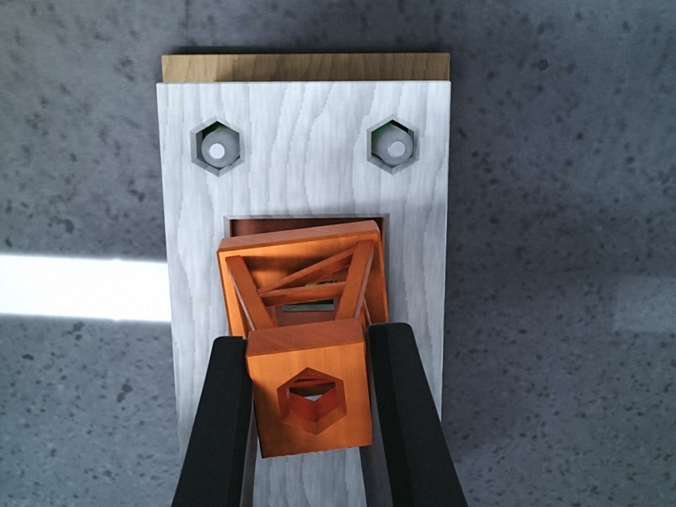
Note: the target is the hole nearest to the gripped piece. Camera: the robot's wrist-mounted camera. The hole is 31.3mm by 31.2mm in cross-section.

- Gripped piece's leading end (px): [307, 300]
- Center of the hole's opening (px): [308, 293]
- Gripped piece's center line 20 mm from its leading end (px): [309, 342]
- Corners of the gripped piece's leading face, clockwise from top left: [219, 237], [375, 218], [389, 360], [242, 378]
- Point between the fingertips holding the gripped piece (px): [312, 343]
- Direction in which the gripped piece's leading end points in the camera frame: [-0.06, -0.29, 0.95]
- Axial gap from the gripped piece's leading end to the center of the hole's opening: 4.5 mm
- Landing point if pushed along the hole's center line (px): [307, 294]
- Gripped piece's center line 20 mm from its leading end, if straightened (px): [307, 335]

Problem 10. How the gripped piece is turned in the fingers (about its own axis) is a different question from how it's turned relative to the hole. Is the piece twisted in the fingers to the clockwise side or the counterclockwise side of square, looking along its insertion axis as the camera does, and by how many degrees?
the counterclockwise side, 6.7 degrees

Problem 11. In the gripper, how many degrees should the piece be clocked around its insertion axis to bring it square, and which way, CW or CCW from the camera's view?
6.7° CW

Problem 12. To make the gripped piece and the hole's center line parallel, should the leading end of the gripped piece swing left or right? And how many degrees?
Right, 1.0 degrees

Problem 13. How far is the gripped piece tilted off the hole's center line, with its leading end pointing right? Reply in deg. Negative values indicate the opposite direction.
-1.0

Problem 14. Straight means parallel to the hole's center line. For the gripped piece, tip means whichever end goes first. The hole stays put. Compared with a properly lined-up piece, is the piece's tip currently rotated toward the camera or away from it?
The tip is rotated 3.4° toward the camera.

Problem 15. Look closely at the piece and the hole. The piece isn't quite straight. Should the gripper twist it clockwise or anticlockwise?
clockwise
